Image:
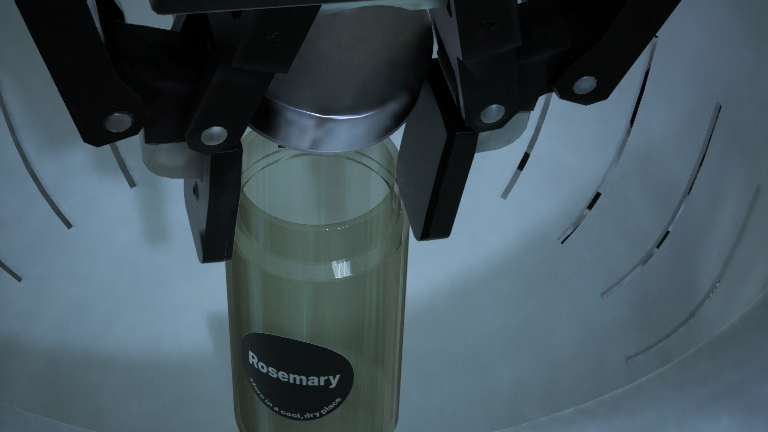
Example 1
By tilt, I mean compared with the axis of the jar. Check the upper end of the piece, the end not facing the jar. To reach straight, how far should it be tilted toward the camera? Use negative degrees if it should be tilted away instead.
-15°

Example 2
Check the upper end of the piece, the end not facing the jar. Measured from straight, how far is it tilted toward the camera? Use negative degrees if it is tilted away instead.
15°

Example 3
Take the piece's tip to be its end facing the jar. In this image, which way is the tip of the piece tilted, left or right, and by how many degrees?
Left, 8 degrees
